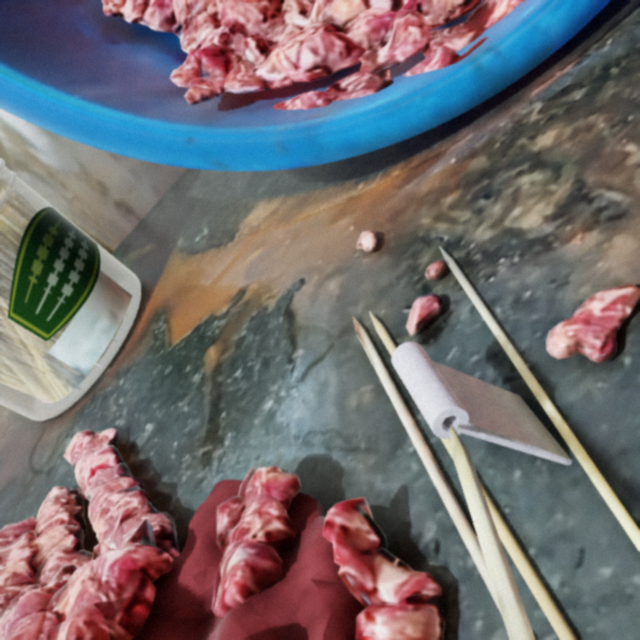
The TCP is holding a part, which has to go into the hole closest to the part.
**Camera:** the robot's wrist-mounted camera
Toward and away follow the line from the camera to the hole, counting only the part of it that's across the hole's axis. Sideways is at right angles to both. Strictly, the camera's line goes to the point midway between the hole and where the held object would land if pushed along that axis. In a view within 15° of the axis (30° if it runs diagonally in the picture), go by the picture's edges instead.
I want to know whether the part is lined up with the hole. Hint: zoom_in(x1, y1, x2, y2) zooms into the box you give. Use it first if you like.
zoom_in(400, 380, 500, 480)
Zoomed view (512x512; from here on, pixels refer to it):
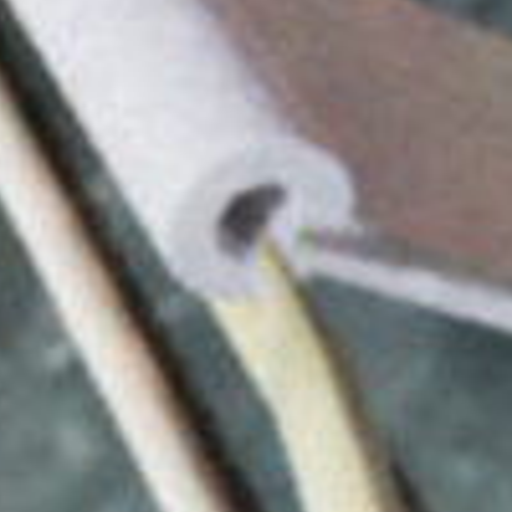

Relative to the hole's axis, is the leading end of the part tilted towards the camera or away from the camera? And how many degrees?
14.0 degrees away

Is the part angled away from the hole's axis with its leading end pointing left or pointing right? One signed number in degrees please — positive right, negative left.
+7.5

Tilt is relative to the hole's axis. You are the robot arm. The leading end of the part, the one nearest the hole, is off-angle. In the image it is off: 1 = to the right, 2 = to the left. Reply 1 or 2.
1

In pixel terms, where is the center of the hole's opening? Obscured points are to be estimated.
x=260, y=222

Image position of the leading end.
x=263, y=236

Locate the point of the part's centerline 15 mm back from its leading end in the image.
x=310, y=376

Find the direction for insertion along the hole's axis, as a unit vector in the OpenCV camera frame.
[-0.24, -0.49, 0.84]

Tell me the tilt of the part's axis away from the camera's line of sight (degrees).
31.6

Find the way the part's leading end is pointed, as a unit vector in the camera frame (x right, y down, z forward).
[-0.01, -0.37, 0.93]

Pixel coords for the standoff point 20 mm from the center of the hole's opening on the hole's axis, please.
x=404, y=448

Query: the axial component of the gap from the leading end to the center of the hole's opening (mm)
1.2

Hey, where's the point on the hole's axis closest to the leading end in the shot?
x=268, y=235

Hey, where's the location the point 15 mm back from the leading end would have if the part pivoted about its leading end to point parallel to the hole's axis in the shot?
x=370, y=403

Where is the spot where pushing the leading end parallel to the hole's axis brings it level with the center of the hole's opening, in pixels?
x=255, y=224
